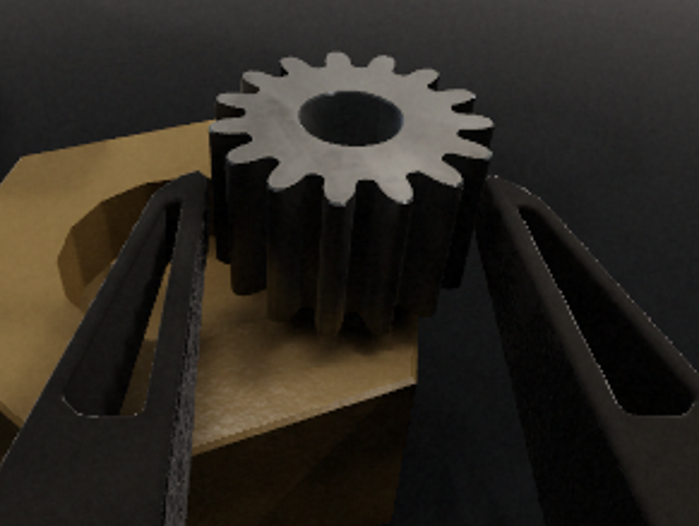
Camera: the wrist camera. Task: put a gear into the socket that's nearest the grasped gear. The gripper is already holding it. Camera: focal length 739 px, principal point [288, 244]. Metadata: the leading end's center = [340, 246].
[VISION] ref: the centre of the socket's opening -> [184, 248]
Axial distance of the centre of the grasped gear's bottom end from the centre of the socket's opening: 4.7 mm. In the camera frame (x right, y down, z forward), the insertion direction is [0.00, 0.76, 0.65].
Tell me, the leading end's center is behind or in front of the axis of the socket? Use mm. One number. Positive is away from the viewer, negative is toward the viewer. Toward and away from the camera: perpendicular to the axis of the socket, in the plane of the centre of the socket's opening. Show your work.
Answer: Leading end at [340, 246], socket at [184, 248]
Gap along the axis ≈ 4.7 mm
Pushed straight in, it lands at [338, 267]
Its miss has a component of 23.0 px toward the viewer
Scale that way ≈ 3.73 px/mm
Offset = 23.0 / 3.73 = 6.2 mm
So: -6.2
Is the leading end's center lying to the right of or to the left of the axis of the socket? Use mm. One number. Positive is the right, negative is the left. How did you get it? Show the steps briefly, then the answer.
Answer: Leading end at [340, 246], socket at [184, 248]
Gap along the axis ≈ 4.7 mm
Pushed straight in, it lands at [338, 267]
Its miss has a component of 153.6 px to the right
Scale that way ≈ 5.66 px/mm
Offset = 153.6 / 5.66 = 27.1 mm
So: 27.1
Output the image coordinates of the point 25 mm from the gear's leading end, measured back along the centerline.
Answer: [350, 119]
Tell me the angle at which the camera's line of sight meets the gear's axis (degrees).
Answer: 49°
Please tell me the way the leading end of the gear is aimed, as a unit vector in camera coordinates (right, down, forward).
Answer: [-0.02, 0.75, 0.66]
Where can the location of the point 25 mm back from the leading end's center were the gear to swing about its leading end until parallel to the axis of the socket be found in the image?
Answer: [348, 117]
